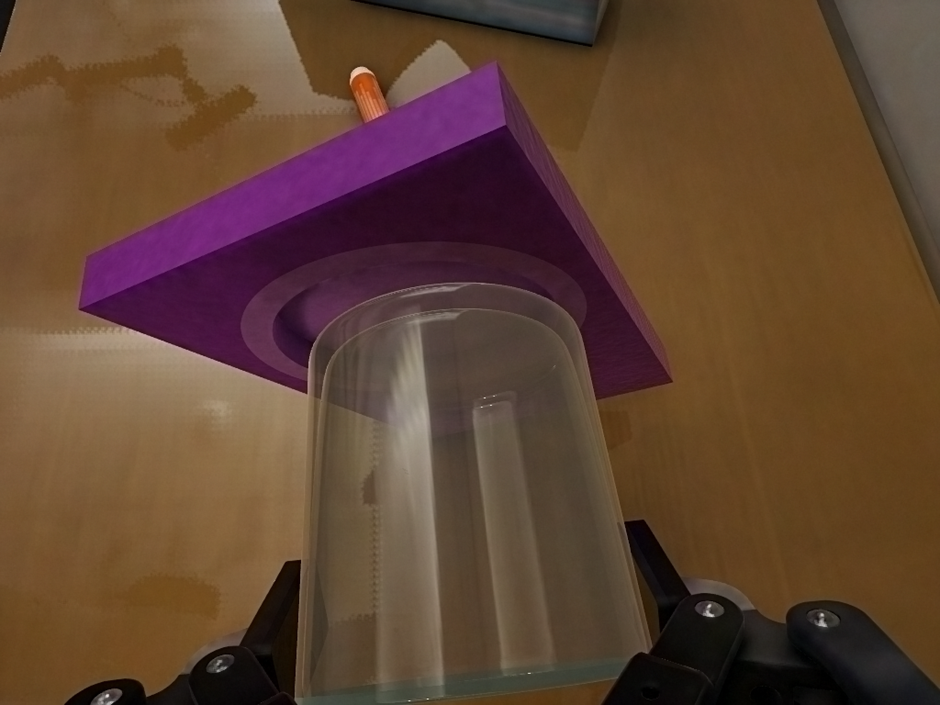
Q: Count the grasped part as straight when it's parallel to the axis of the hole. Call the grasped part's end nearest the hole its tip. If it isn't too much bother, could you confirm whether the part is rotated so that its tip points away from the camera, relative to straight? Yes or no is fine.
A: Yes
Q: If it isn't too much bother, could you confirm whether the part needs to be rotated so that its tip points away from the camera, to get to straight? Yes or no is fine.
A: No
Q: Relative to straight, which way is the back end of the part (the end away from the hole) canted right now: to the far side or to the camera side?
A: Camera side
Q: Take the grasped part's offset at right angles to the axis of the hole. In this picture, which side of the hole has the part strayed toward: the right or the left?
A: It has strayed toward the right.
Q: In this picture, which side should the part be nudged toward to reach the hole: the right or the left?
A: It should be nudged toward the left.
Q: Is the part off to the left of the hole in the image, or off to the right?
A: It's off to the right.
